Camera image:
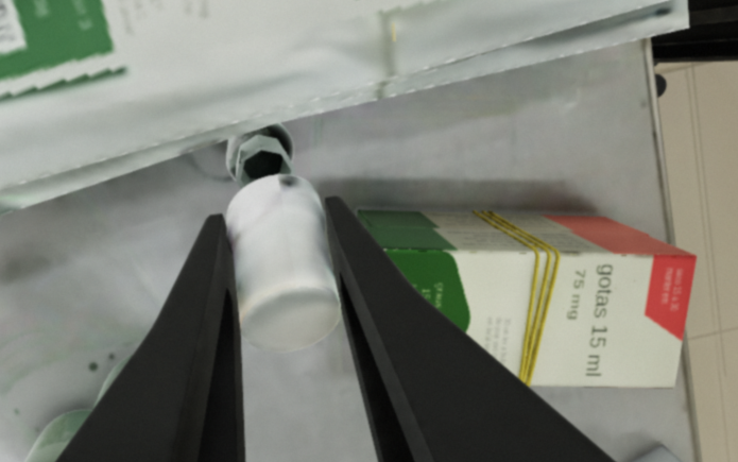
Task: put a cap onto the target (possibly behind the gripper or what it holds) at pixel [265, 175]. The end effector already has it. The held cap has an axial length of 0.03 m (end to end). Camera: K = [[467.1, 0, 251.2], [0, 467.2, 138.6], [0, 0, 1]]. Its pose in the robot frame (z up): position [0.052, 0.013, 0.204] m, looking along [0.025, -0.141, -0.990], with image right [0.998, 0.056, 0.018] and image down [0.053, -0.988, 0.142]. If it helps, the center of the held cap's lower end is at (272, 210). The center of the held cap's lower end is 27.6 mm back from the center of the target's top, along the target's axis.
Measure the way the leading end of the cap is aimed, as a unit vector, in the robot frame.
[-0.08, 0.40, -0.91]

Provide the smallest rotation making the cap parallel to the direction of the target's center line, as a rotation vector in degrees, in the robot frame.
[-24, -5, 0]

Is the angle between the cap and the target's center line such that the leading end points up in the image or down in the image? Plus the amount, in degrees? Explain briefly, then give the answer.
Leading end at (272, 210)
20 mm back along its center line: (283, 279)
If it were straight, that would be at (279, 242)
The difference has a component of 41.1 px down in the image
At about 5.06 px/mm, that's 41.1 / 5.06 = 8.1 mm
Its back end leans asin(8.1 / 20) = 24° that way, so its leading end points up in the image
So: up, 24°

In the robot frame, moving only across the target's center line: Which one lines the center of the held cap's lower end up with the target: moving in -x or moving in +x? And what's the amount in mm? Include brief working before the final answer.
Move right ≈ -0.2 mm, along [1.00, 0.06, 0.00]
Move down in the image ≈ -2.0 mm, along [0.06, -1.00, 0.00]
x: -0.2 × 1.0 + -2.0 × 0.06 = -0.3 mm
So: -x, 0.3 mm

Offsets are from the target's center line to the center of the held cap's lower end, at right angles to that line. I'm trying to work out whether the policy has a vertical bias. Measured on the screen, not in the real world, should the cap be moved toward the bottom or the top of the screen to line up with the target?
Top

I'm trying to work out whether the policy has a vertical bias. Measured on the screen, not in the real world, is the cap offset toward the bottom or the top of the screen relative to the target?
Bottom

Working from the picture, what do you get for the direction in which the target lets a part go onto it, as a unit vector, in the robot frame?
[0.00, 0.00, -1.00]

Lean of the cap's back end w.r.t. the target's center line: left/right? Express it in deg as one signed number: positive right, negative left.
3

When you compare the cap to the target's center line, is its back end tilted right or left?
right

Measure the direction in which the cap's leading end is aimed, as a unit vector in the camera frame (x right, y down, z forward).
[-0.07, -0.53, 0.84]

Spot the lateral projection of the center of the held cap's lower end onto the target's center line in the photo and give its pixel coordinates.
(271, 201)

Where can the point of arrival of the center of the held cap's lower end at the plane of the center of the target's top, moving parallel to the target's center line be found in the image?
(266, 182)
